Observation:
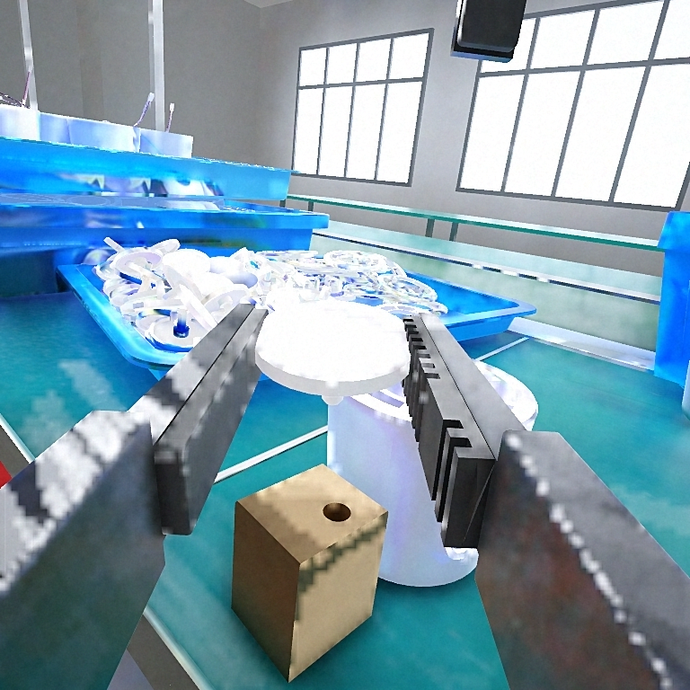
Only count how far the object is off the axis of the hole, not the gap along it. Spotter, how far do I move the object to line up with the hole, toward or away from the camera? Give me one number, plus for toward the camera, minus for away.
+1.5 mm

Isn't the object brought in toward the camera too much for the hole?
No

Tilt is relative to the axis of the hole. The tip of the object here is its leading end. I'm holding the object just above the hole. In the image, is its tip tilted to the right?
Yes

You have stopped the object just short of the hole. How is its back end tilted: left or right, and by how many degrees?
Left, 3°

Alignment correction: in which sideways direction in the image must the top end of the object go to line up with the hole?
Right

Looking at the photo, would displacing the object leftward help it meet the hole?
No

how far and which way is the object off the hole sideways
3.8 mm left

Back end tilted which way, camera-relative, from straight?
Toward the camera.
